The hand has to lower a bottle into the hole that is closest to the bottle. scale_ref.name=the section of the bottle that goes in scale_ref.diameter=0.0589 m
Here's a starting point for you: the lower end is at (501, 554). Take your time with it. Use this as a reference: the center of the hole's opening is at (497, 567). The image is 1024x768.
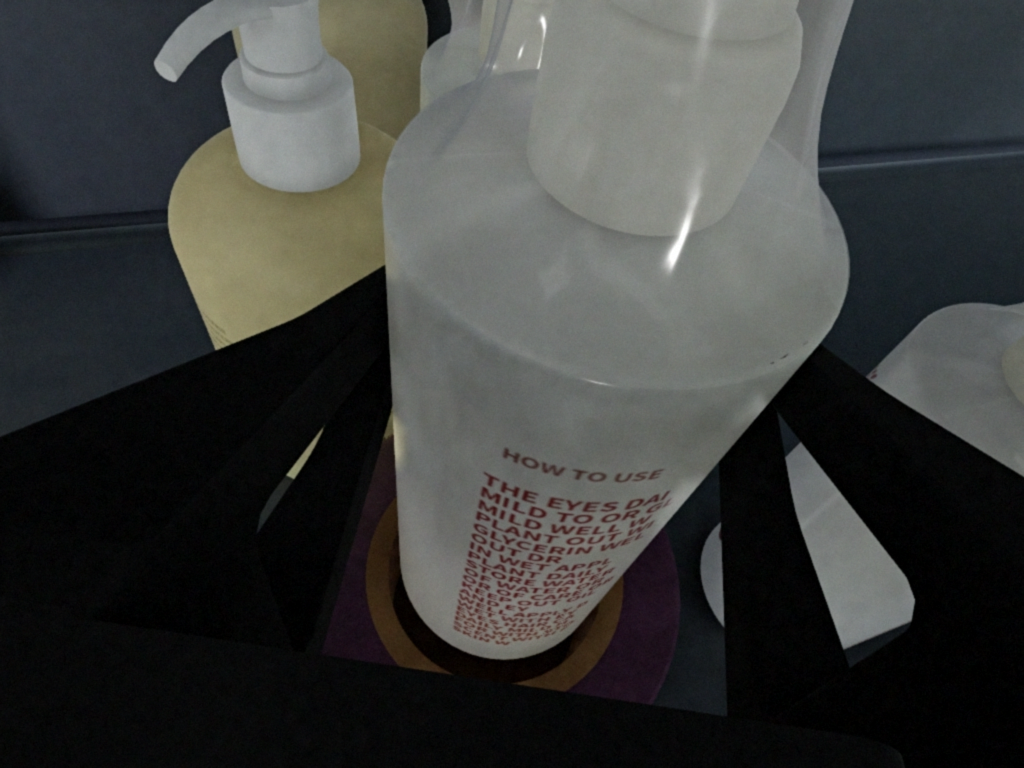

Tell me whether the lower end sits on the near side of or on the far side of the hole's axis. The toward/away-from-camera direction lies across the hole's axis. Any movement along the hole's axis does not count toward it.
Far side

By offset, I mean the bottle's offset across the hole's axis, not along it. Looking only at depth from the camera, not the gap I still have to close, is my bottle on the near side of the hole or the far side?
It's on the far side.

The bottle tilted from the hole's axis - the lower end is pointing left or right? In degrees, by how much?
0 degrees

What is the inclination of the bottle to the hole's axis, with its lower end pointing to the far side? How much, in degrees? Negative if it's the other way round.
0

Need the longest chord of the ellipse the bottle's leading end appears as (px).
200 px

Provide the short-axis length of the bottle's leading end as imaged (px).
192 px

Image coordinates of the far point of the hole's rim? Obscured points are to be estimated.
(525, 476)

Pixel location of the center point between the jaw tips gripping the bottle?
(572, 308)

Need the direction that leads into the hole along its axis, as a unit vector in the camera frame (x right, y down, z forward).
[-0.12, 0.57, 0.81]

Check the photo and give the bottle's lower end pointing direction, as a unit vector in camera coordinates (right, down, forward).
[-0.13, 0.56, 0.82]

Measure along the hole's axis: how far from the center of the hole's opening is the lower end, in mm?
1.4 mm

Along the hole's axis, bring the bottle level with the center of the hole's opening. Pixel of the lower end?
(501, 555)
